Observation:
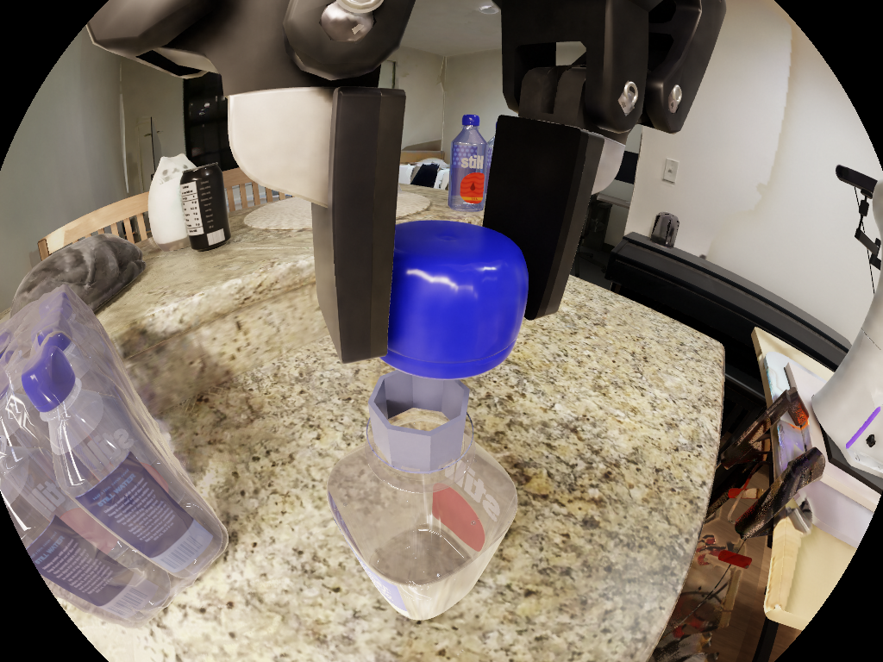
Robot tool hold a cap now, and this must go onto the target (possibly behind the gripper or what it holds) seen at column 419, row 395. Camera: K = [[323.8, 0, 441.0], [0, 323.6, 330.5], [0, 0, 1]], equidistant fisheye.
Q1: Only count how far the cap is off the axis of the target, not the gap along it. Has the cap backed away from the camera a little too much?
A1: No
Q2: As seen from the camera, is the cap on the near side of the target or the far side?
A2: near
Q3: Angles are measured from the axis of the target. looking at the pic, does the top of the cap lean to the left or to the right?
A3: right
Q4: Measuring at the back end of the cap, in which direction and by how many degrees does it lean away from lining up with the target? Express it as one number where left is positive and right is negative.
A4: -1.7°
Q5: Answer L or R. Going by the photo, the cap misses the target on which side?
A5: R
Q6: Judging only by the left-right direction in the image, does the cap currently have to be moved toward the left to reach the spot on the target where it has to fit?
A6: Yes
